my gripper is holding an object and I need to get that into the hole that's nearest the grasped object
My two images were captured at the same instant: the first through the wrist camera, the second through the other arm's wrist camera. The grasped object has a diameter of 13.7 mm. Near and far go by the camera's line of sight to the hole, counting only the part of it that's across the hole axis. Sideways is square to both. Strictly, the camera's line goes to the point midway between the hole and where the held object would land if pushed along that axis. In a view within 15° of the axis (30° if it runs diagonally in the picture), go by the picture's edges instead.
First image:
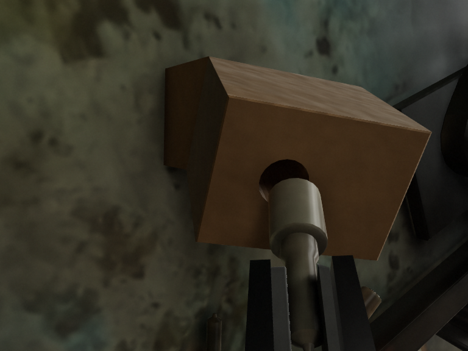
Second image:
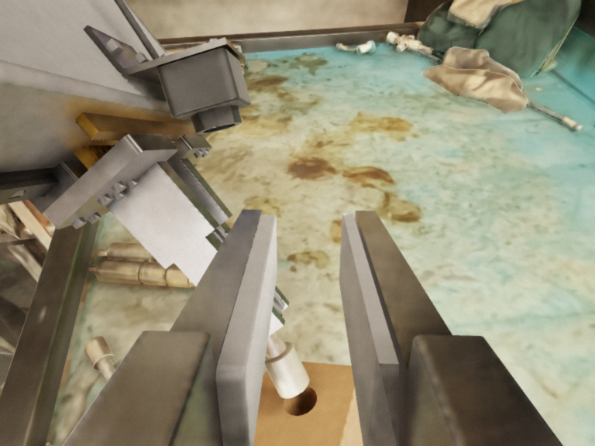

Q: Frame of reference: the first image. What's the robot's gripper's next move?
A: Swing the object's tail end 15° right and 6° towards the camera, pivoting on its leading end. Then slide it straight in.
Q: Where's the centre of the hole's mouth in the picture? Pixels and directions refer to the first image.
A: (284, 182)
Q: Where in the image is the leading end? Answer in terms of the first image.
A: (294, 197)
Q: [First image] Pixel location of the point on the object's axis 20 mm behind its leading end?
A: (299, 253)
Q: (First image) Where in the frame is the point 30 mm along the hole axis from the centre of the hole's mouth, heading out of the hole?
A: (317, 242)
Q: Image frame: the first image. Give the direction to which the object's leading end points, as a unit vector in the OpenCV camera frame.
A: [0.04, -0.61, 0.79]
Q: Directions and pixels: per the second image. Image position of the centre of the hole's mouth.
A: (300, 400)
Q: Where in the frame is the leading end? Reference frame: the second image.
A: (294, 386)
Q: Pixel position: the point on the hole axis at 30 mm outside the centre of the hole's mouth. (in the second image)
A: (281, 346)
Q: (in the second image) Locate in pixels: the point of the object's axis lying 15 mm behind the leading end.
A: (279, 356)
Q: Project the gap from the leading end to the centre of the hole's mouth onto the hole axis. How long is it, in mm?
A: 9 mm
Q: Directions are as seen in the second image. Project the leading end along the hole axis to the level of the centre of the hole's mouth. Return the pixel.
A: (299, 401)
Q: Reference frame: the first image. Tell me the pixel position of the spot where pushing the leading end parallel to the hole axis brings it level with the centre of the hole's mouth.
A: (285, 183)
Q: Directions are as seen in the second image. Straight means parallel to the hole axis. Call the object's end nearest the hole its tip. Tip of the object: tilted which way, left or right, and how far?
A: 7° to the right
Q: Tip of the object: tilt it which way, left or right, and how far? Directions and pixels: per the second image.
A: 7° to the left
